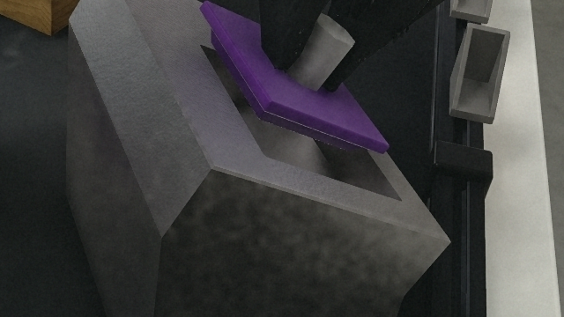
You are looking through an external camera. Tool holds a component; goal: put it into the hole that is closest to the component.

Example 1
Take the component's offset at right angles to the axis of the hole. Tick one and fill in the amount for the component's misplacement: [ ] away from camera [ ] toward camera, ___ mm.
Away from camera, 1.4 mm
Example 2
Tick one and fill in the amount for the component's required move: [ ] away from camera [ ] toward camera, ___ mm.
Toward camera, 1.4 mm
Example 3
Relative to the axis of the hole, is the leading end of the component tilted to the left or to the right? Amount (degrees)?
2 degrees left
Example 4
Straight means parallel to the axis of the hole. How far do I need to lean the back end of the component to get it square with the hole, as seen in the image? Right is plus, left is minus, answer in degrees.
-2°
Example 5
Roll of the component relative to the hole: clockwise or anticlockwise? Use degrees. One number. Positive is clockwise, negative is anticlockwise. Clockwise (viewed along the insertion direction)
-3
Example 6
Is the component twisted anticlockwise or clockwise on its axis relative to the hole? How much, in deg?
3 degrees anticlockwise
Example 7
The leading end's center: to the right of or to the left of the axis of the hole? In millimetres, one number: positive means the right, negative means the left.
-10.0
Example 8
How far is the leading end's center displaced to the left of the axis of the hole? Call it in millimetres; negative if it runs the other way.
10.0
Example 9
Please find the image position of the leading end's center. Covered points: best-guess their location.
(279, 97)
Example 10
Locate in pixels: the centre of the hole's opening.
(300, 122)
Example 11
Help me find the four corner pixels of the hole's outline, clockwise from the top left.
(199, 43), (328, 95), (403, 202), (264, 156)
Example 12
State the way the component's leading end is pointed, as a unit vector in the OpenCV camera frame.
[-0.58, 0.73, 0.36]
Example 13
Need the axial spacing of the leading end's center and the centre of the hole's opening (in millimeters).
2.1
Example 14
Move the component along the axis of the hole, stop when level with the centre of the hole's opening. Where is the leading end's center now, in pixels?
(275, 102)
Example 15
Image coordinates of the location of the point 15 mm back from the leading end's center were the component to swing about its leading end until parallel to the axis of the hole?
(306, 59)
